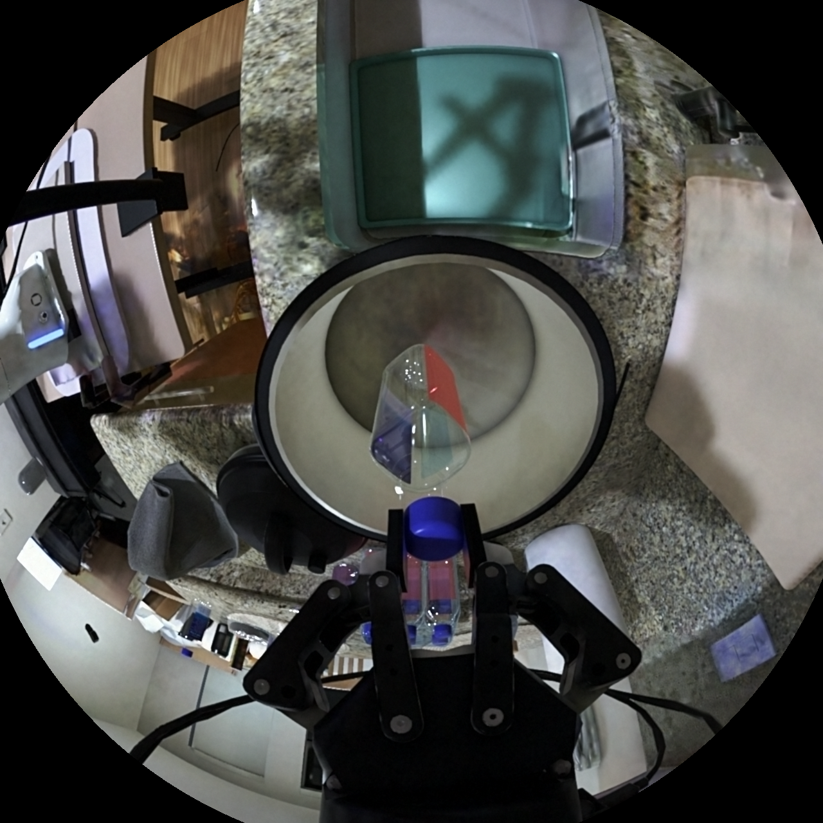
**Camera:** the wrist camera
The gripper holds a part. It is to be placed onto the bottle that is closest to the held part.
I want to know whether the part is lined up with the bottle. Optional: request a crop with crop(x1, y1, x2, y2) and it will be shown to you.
crop(390, 440, 530, 580)
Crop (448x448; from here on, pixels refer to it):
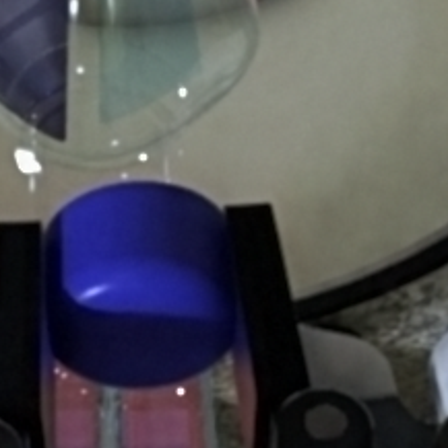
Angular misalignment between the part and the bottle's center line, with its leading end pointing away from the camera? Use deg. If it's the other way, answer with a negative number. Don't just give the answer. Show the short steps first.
If it were straight, the part would be seen about 53° from end-on
It's seen about 47° from end-on
Its back end leans 53 - 47 = 6° closer to the camera, so its leading end points farther from the camera
So: 6
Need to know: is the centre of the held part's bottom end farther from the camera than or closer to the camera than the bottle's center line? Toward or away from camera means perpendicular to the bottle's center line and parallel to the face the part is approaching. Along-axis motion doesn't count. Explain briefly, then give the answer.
Leading end at (138, 248), bottle at (100, 202)
Gap along the axis ≈ 16.7 mm
Pushed straight on, it lands at (133, 173)
Its miss has a component of 28.1 px closer to the camera
Scale that way ≈ 3.64 px/mm
Offset = 28.1 / 3.64 = 7.7 mm
So: closer
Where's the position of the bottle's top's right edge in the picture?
(172, 199)
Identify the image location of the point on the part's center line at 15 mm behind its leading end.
(141, 318)
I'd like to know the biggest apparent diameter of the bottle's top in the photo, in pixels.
142
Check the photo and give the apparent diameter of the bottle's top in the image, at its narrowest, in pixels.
90
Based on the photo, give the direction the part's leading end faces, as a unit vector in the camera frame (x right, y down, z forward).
[0.02, -0.46, 0.89]
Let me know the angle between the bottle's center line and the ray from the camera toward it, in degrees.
50
